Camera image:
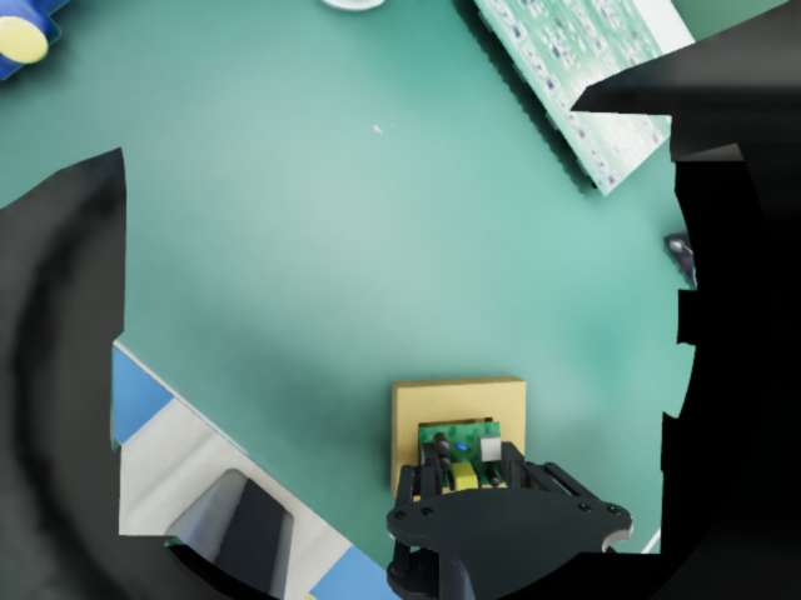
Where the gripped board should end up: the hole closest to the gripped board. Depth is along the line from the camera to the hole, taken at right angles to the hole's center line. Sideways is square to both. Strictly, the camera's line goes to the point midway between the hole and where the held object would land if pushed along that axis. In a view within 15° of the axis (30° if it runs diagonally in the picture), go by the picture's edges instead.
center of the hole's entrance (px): (456, 449)
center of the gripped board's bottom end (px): (460, 454)
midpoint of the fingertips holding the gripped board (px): (467, 459)
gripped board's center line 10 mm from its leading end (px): (464, 462)
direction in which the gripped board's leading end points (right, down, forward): [-0.02, 0.02, 1.00]
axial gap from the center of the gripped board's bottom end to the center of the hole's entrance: 7.5 mm
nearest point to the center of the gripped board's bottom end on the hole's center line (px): (461, 455)
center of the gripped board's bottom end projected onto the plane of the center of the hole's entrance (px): (455, 448)
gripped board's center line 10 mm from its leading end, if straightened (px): (467, 463)
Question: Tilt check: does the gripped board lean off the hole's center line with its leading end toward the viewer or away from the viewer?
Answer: away
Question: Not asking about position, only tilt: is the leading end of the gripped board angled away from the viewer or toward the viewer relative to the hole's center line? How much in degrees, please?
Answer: away, 9 deg
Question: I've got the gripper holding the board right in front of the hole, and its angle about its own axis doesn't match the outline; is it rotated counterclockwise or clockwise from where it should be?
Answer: It's rotated 4° counterclockwise from where it should be.
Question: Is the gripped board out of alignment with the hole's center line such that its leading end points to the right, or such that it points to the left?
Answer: right
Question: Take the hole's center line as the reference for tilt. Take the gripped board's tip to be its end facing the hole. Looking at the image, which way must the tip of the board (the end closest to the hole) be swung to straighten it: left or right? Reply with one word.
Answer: left
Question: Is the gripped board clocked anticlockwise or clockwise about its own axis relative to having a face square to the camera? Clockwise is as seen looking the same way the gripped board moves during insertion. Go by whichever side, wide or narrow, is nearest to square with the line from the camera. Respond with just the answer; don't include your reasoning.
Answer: clockwise
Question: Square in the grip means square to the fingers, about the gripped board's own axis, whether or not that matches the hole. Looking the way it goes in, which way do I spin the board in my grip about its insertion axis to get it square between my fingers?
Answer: Clockwise
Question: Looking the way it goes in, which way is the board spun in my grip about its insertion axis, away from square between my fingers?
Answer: Counterclockwise
